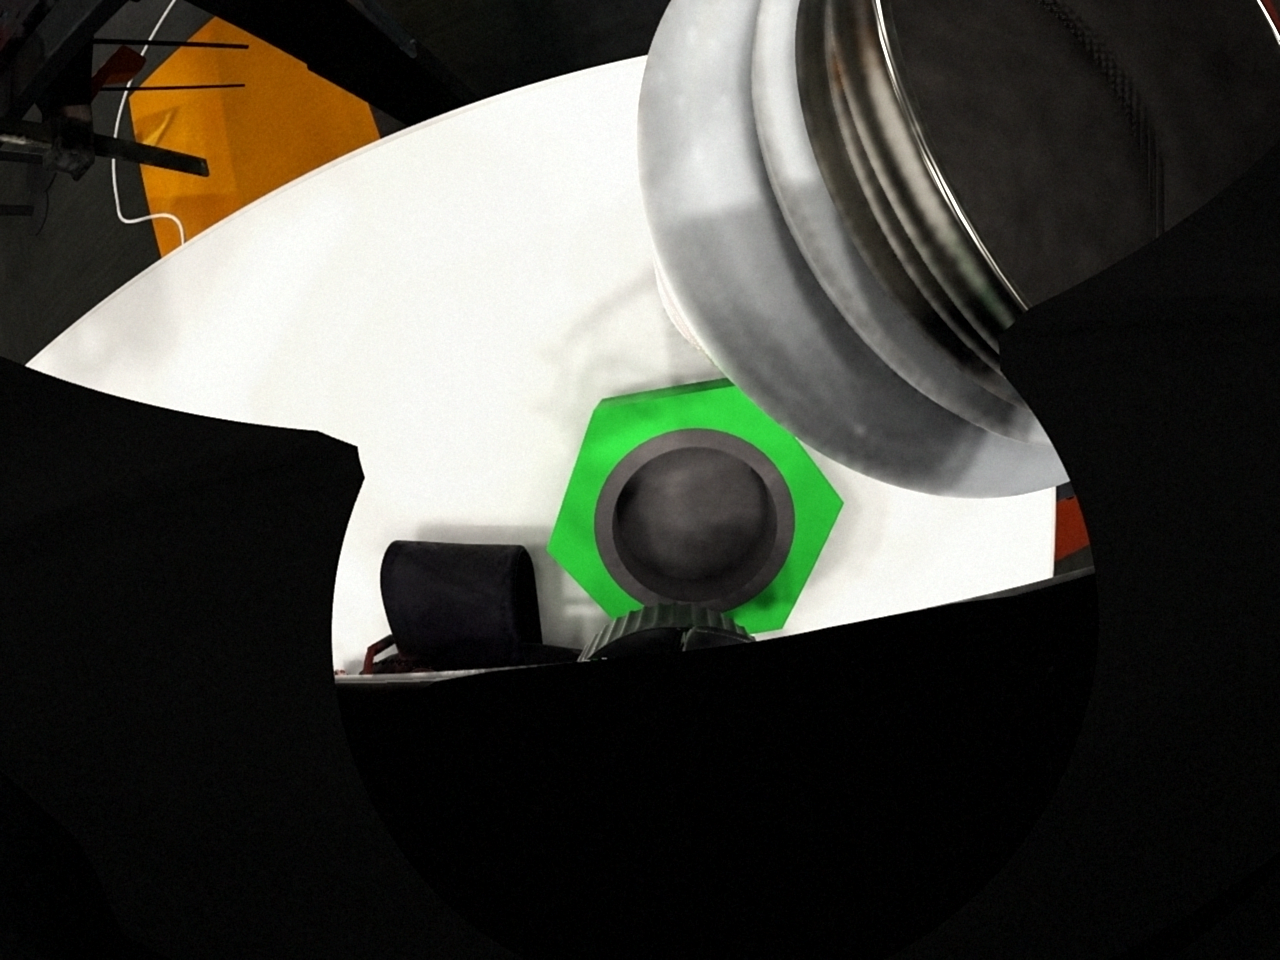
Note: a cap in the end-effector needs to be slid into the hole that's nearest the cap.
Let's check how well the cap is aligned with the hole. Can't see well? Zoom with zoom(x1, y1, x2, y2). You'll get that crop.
zoom(350, 330, 960, 940)
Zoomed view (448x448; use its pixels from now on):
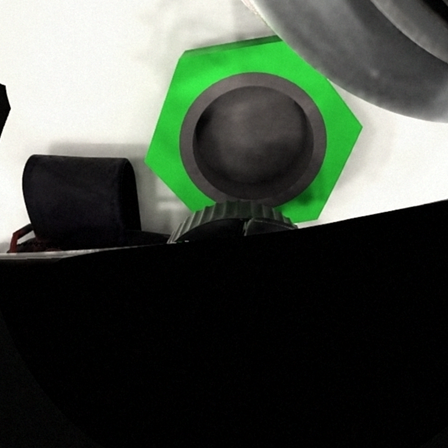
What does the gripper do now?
Tilt the cap's back end 9° away from the camera, pivoting on its leading end. Shift the cap 12 mm right and 33 mm toward the camera. Then guide it straight in.
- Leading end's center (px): [237, 269]
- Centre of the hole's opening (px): [253, 145]
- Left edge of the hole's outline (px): [192, 149]
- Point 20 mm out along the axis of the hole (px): [255, 158]
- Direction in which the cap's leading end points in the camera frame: [0.06, -0.12, 0.99]
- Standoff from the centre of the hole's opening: 72 mm
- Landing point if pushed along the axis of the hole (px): [236, 197]
